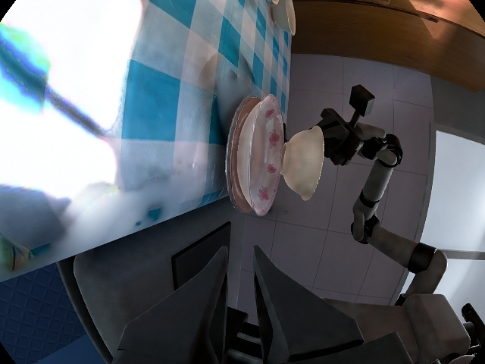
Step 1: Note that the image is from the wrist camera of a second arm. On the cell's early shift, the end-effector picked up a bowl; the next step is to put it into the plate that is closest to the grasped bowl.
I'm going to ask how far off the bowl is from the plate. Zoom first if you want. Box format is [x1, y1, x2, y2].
[180, 50, 370, 240]
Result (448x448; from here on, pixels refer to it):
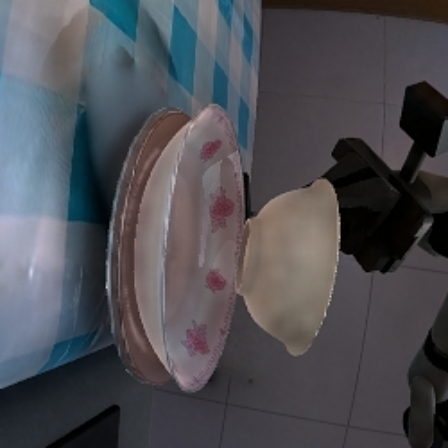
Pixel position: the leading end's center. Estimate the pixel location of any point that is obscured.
[242, 255]
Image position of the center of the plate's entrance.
[214, 247]
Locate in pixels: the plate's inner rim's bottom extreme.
[199, 381]
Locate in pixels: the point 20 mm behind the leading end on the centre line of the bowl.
[273, 260]
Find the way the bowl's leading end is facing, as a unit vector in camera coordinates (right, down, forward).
[-0.99, -0.15, 0.05]
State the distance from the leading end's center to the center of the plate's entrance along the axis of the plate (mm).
16.6
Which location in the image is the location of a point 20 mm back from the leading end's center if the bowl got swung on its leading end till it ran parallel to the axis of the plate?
[273, 259]
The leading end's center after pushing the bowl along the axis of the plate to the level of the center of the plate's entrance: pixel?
[217, 253]
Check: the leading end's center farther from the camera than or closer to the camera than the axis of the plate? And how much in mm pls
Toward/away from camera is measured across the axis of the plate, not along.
Unclear from this view: somewhere between 5.0 mm closer and 14.0 mm farther. I'd look again from closer, or from another side.
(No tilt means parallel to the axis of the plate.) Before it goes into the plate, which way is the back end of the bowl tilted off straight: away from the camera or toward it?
The back end is tilted 19° away from the camera.
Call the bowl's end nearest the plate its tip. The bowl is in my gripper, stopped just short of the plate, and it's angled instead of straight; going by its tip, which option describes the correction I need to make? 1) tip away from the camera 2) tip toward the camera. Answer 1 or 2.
1
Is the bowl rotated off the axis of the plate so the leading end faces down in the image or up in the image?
Up
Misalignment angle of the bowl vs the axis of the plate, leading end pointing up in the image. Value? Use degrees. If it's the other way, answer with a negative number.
3
